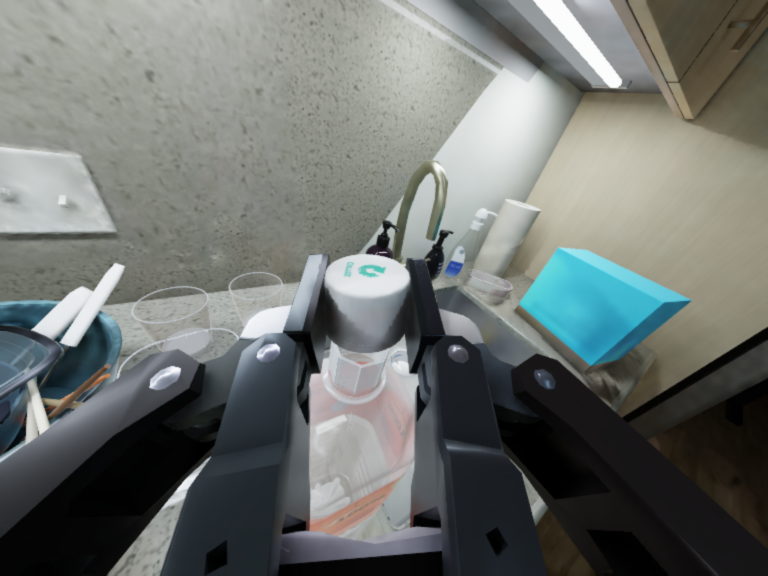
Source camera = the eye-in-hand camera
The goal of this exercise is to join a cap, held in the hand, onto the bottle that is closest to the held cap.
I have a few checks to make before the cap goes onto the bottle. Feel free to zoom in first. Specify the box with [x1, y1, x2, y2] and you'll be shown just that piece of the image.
[300, 250, 490, 440]
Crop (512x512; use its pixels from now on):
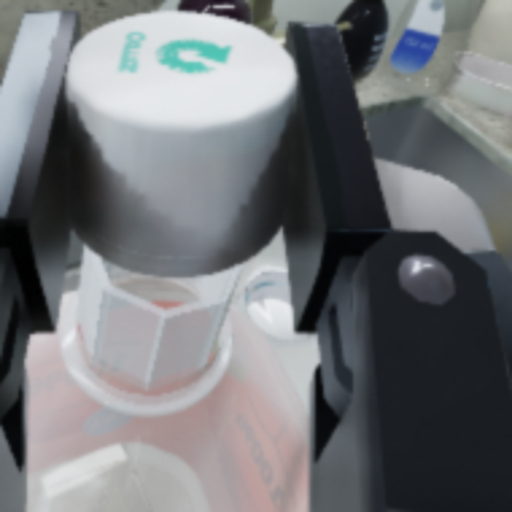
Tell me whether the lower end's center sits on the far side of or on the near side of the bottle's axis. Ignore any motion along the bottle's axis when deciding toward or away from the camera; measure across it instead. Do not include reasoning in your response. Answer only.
Near side
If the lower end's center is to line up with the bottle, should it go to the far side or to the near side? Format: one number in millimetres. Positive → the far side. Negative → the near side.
3.4
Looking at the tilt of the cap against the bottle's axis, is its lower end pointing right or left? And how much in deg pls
Right, 8°
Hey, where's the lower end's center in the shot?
(178, 193)
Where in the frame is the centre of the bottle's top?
(168, 248)
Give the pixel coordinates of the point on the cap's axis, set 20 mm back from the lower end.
(183, 81)
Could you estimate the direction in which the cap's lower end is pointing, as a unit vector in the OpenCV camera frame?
[-0.08, 0.83, 0.56]
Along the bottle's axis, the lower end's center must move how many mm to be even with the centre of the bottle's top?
15.8 mm
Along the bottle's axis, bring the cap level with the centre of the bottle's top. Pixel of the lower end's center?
(162, 263)
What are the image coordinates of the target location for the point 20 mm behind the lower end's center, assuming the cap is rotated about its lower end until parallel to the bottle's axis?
(203, 84)
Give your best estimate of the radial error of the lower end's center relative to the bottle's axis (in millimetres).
3.4 mm
